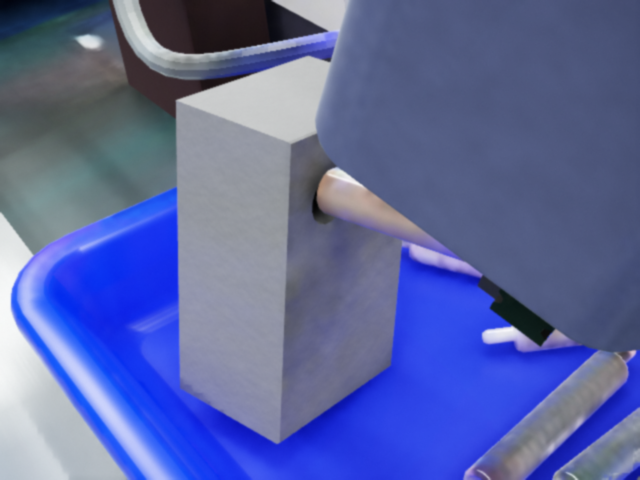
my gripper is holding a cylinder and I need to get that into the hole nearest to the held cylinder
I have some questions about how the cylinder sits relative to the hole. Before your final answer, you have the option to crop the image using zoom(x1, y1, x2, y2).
zoom(270, 130, 430, 290)
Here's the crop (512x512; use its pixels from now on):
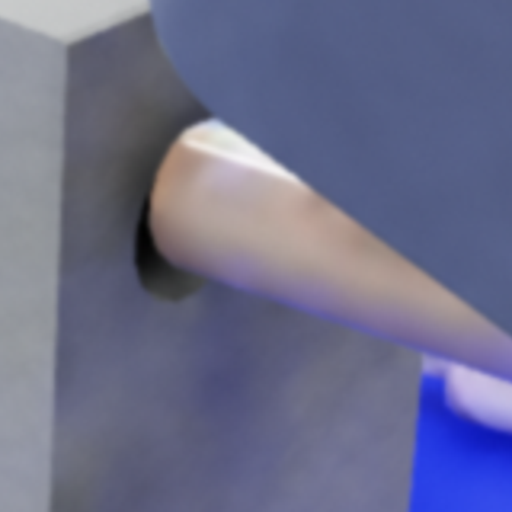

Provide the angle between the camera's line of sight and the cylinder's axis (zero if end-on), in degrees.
57

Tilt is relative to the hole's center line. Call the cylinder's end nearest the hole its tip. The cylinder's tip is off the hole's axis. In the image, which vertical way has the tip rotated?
Down

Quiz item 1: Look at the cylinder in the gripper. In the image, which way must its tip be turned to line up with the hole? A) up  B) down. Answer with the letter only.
A

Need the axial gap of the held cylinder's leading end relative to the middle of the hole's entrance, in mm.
2.7

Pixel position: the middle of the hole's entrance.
[191, 218]

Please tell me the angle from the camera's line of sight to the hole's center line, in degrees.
57

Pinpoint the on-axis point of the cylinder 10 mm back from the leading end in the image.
[308, 229]

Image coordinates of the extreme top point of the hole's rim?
[224, 135]

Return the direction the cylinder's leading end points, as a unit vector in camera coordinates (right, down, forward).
[-0.79, -0.29, 0.54]

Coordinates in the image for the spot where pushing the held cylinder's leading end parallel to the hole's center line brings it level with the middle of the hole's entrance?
[163, 179]

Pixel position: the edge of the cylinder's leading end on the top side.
[218, 118]

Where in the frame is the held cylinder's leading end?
[192, 191]

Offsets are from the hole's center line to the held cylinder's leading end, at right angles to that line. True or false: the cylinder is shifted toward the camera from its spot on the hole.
True

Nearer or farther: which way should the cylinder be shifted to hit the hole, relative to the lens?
Farther
